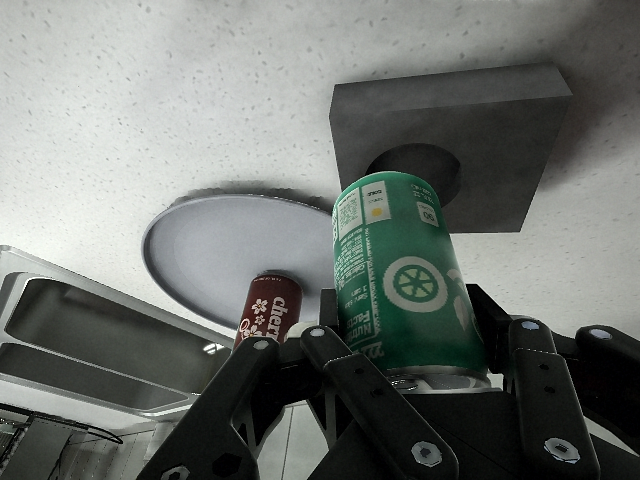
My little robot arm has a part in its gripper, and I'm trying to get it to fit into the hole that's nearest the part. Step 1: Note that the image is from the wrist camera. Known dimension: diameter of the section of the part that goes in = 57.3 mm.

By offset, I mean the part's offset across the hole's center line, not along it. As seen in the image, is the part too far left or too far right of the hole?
Too far left

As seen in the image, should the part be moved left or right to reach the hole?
Right

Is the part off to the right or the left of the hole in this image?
The left

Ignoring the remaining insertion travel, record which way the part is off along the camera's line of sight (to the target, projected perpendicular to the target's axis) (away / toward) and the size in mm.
Toward, 6.8 mm

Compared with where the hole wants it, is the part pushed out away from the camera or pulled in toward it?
Pulled in

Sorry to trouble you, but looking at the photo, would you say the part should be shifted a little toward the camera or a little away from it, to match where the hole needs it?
away

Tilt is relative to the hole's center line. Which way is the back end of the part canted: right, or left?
It's canted right.

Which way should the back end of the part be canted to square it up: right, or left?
It should be canted left.

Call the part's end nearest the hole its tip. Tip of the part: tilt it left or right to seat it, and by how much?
Right by 7°
